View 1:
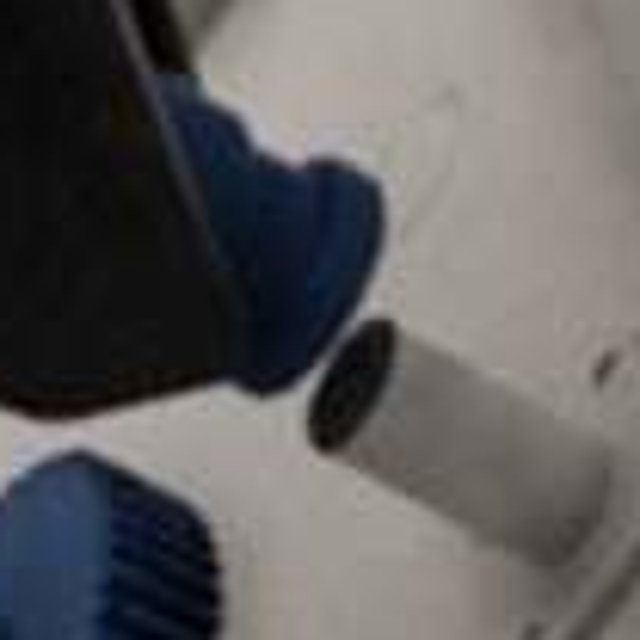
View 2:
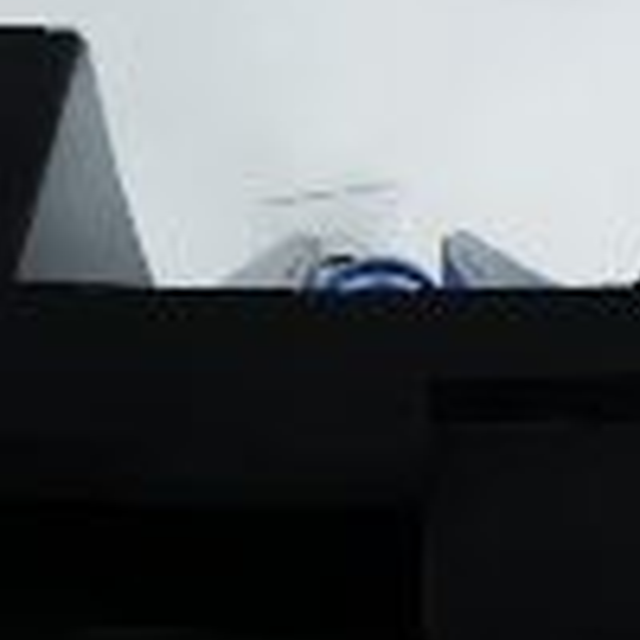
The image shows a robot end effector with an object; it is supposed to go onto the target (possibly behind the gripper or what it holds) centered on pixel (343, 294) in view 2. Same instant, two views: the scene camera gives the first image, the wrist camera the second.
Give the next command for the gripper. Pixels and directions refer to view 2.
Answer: Move the object 3.8 mm left and 2.2 mm toward the top of the picture. Then guide it straight on.
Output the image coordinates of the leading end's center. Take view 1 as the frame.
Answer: (317, 289)
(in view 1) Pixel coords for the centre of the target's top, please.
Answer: (345, 380)
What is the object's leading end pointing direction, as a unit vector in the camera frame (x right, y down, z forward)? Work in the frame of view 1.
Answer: [0.86, 0.47, 0.21]
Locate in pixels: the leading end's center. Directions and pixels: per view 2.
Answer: (380, 320)
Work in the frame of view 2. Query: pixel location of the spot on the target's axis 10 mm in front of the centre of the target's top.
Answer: (344, 312)
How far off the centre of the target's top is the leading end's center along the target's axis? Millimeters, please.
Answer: 3.2 mm
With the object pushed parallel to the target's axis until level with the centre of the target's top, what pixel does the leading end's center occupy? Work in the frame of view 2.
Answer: (379, 314)
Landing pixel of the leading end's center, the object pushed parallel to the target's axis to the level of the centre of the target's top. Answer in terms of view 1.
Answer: (364, 315)
